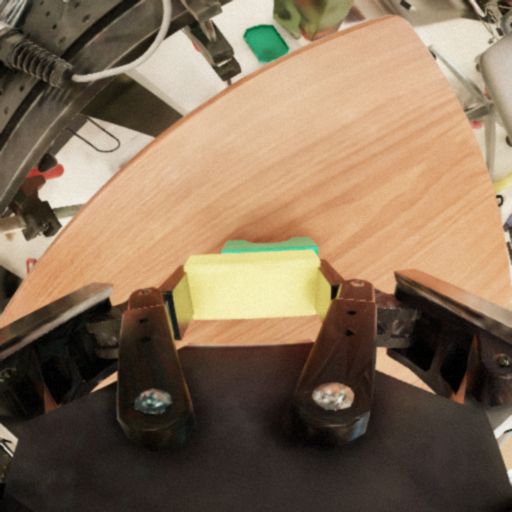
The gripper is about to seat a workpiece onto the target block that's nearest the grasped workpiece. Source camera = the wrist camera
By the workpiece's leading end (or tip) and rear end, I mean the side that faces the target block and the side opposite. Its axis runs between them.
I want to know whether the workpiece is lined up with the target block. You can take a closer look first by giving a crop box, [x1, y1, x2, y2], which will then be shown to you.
[120, 120, 380, 380]
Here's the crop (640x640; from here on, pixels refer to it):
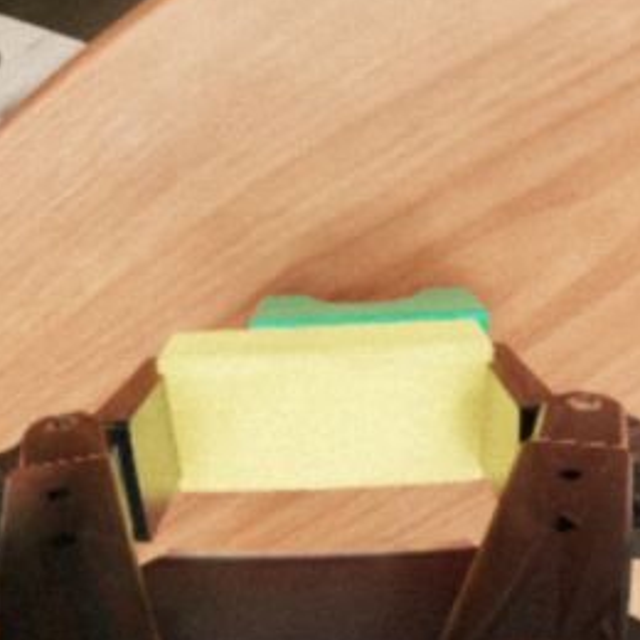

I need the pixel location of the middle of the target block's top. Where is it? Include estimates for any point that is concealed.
[371, 371]

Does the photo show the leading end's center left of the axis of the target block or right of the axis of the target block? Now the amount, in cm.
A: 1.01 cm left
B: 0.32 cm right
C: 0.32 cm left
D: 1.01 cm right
A

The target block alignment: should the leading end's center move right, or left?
Right

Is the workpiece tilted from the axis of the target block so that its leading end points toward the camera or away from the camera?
Toward

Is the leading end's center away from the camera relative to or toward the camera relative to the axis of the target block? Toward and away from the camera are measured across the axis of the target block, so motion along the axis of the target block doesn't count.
Toward

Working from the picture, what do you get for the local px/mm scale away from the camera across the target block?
3.7

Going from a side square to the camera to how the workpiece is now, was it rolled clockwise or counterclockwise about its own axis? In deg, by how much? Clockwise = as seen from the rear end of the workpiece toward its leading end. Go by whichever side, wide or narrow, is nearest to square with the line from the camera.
Counterclockwise, 3.7°

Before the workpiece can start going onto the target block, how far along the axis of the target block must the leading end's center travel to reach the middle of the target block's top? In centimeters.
3.33 cm

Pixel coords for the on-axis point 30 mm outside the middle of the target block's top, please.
[376, 418]

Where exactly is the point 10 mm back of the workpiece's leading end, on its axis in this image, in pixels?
[326, 414]

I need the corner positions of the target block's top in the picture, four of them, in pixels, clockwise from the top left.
[246, 321], [489, 309], [487, 417], [257, 429]

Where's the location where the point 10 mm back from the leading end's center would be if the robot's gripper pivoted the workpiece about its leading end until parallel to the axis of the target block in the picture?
[325, 409]

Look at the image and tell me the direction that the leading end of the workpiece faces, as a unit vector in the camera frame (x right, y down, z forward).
[0.00, -0.37, 0.93]

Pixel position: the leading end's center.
[327, 390]
